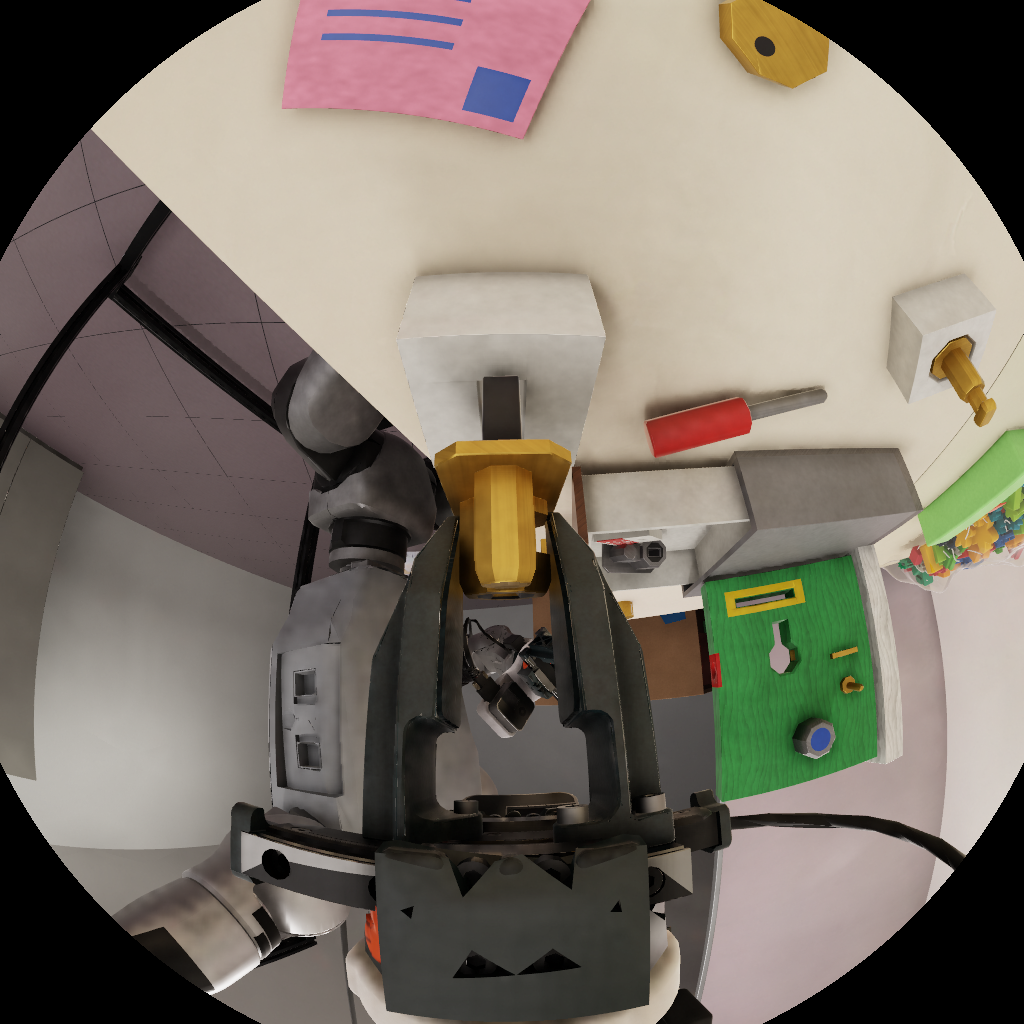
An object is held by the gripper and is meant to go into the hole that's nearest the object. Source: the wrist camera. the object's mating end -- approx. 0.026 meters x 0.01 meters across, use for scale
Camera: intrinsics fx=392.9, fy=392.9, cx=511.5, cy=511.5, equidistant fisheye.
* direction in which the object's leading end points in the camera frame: [-0.03, -0.95, 0.32]
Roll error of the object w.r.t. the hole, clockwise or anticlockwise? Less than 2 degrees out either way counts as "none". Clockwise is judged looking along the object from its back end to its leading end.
none
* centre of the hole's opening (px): [502, 413]
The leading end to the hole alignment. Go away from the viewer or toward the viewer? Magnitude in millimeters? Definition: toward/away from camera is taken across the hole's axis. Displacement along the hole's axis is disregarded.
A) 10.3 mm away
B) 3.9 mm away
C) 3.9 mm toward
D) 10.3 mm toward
A
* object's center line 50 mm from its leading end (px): [505, 568]
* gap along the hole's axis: 3.5 mm
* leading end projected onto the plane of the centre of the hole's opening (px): [501, 392]
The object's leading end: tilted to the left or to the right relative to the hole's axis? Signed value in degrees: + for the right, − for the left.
-1
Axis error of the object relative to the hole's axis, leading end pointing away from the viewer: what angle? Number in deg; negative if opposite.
-7
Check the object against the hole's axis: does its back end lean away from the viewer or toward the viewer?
away
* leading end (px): [501, 400]
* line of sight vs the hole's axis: 50 degrees
